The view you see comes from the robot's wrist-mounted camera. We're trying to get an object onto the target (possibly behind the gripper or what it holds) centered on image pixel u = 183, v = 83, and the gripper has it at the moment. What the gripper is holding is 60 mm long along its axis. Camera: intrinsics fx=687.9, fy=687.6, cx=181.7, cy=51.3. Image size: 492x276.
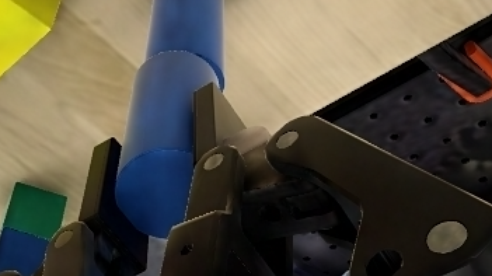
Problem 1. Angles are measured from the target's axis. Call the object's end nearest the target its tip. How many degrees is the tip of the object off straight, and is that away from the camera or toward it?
14°, away from the camera
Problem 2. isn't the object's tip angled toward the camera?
no
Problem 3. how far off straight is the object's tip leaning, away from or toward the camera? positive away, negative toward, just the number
+14°
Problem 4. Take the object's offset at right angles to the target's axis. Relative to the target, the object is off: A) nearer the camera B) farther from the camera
A
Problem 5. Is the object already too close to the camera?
Yes
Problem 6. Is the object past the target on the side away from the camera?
No
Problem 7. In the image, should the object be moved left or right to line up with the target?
Right
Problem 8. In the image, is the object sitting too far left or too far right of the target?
Left
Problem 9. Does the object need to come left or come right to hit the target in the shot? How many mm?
Right, 2.4 mm
